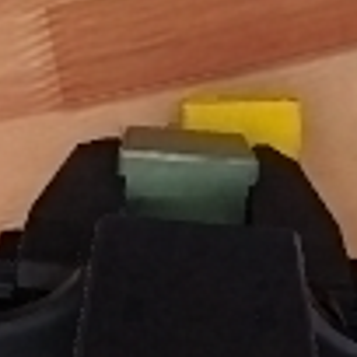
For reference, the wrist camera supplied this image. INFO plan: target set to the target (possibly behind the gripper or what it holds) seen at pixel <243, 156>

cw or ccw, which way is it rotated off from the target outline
cw
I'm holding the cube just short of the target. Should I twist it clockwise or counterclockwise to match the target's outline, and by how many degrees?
Counterclockwise, 5 degrees.
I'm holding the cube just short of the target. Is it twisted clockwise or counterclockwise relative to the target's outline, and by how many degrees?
Clockwise, 5 degrees.
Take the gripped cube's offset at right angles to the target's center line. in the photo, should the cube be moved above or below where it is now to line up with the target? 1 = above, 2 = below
1
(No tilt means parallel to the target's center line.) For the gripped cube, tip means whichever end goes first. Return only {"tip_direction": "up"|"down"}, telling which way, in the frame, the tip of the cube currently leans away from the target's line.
{"tip_direction": "up"}
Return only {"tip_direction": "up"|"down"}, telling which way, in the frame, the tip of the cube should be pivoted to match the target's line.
{"tip_direction": "down"}
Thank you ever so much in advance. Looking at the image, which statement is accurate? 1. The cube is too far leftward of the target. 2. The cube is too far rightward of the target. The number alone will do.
1
